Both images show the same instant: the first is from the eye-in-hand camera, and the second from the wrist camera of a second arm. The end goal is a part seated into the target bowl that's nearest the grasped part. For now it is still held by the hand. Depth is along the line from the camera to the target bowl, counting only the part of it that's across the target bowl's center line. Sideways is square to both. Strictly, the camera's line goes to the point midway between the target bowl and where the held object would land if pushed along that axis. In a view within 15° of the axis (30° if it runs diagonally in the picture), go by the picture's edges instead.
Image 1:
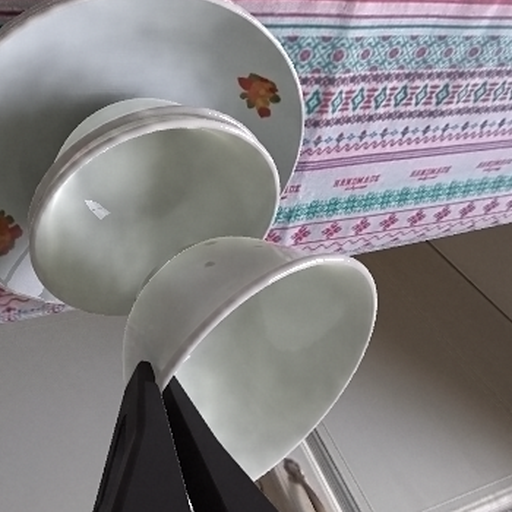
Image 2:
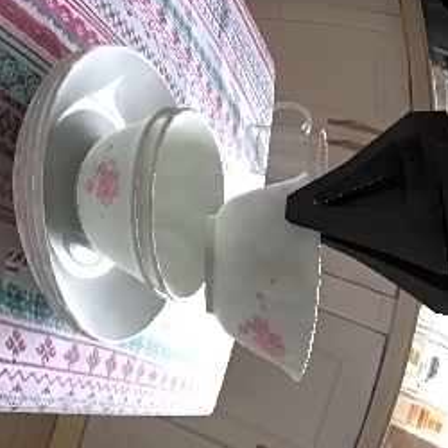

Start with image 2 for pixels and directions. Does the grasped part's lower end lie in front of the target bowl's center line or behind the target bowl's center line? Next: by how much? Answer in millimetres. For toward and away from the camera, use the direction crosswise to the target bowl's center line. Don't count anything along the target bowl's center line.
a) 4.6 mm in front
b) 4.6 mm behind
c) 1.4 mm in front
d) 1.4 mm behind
d
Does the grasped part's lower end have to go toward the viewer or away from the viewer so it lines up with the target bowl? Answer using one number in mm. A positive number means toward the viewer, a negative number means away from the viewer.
1.4
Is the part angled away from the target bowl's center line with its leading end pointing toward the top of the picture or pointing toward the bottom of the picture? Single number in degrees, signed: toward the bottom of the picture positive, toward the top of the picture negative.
6.0
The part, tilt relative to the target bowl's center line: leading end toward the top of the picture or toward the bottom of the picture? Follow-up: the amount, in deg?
Down, 6.0°
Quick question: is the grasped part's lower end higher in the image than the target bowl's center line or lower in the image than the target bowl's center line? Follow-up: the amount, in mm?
Lower, 29.7 mm
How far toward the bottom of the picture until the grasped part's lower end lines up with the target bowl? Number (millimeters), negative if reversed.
-29.7
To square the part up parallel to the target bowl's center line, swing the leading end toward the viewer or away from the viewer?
Away
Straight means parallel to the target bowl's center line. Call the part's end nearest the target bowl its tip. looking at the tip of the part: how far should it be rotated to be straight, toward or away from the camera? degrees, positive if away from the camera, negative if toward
+14.3°
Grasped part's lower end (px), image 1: (186, 294)
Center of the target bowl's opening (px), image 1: (163, 233)
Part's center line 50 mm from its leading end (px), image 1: (262, 381)
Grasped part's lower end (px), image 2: (209, 264)
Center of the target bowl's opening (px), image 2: (194, 207)
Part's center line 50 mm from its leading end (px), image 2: (299, 276)
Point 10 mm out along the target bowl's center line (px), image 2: (211, 209)
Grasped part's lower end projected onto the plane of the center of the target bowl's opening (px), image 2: (190, 260)
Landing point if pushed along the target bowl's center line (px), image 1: (178, 274)
